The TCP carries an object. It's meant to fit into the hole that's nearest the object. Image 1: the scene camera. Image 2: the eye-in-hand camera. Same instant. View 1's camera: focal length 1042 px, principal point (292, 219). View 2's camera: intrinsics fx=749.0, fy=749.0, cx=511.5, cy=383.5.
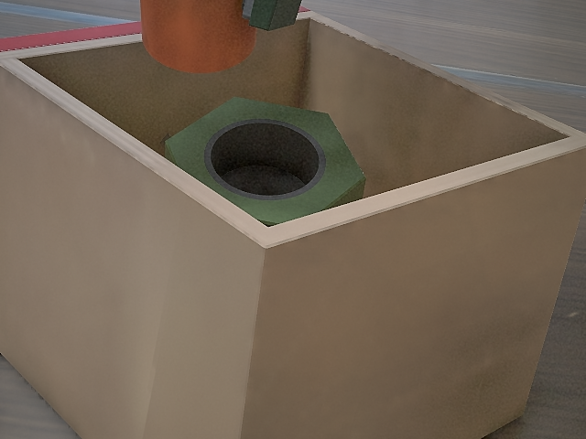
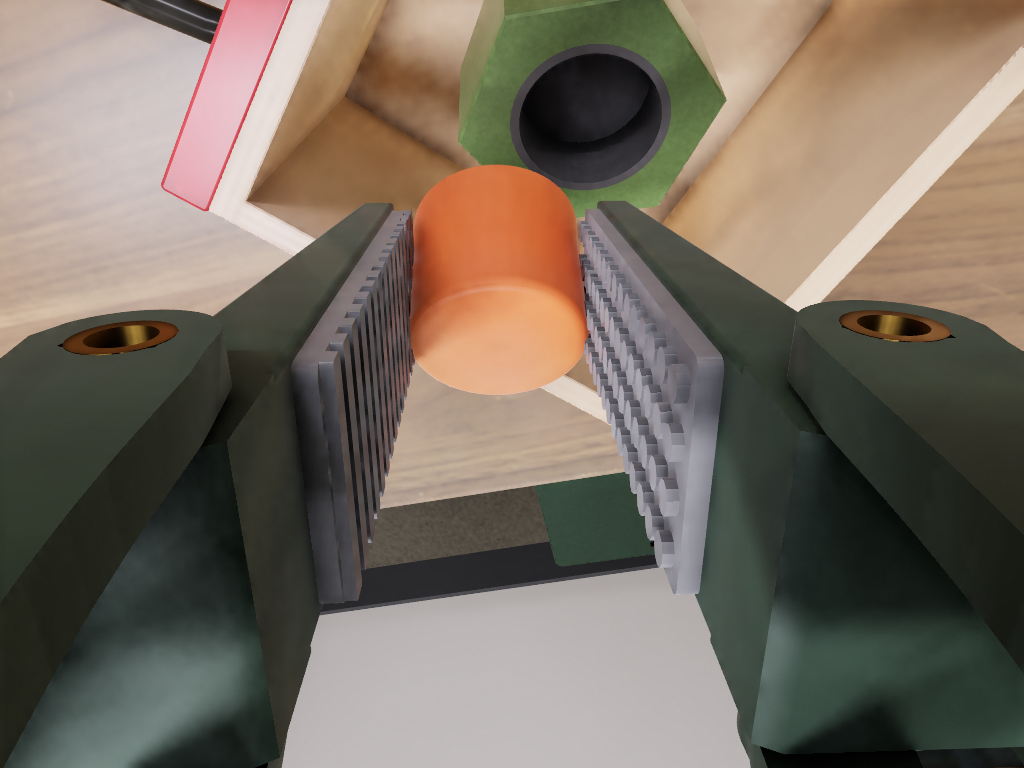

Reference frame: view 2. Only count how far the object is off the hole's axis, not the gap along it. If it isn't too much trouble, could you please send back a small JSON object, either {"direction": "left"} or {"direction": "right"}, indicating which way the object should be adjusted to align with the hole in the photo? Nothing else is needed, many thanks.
{"direction": "right"}
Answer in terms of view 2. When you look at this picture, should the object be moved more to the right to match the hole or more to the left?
right
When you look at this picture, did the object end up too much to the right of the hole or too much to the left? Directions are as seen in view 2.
left
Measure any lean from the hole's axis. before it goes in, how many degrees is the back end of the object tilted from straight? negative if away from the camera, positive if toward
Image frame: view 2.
-4°
